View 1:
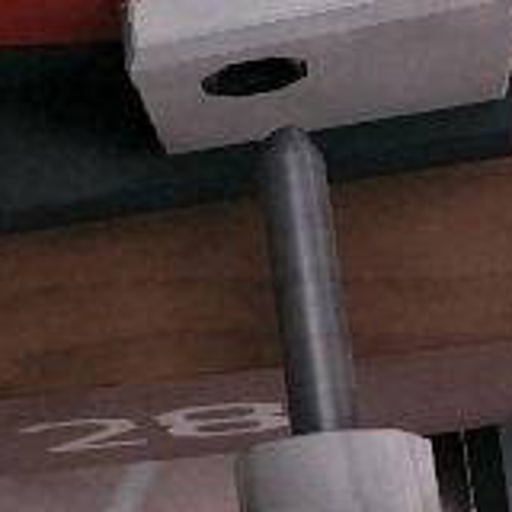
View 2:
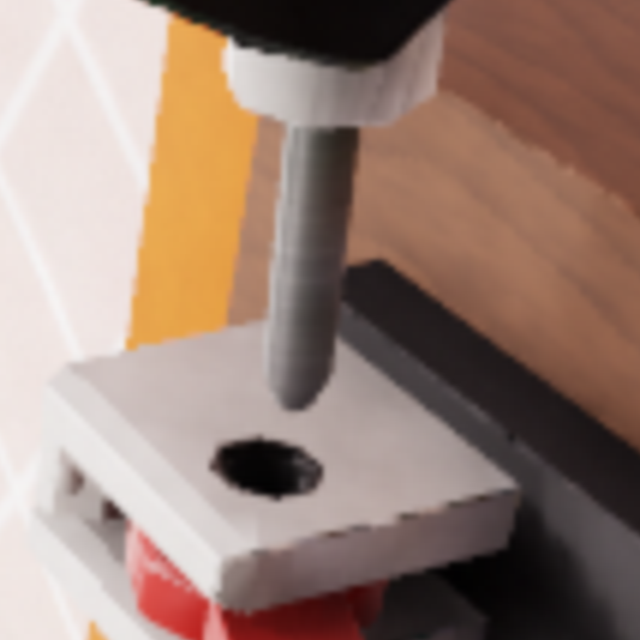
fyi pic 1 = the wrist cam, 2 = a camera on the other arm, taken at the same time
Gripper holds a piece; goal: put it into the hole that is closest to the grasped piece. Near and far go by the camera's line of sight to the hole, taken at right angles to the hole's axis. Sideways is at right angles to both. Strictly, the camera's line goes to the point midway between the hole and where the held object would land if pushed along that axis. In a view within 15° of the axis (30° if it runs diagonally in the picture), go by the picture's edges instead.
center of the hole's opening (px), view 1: [253, 76]
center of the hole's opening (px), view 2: [266, 468]

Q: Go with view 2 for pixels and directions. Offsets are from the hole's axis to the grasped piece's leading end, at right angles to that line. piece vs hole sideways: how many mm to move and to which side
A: 1.1 mm, left

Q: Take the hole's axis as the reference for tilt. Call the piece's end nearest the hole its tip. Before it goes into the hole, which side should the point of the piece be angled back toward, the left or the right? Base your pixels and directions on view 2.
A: It should be angled back toward the left.

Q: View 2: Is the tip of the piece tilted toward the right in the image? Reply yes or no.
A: yes
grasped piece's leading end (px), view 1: [285, 131]

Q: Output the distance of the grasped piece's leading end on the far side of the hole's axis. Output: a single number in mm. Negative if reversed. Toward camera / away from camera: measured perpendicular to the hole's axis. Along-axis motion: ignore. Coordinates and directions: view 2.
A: 3.2

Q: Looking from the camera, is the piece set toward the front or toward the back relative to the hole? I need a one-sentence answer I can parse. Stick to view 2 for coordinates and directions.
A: It is set toward the back.
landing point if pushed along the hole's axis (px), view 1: [279, 84]
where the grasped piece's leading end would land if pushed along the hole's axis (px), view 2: [285, 448]
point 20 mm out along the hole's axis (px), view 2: [309, 231]

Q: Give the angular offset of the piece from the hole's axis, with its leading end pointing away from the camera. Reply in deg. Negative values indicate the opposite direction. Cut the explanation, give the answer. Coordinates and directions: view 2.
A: 1.9

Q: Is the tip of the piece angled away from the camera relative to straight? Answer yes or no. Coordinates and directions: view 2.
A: yes
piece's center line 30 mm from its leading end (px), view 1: [335, 498]
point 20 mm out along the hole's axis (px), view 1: [283, 321]
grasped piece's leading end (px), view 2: [293, 404]
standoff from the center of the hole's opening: 4.0 mm
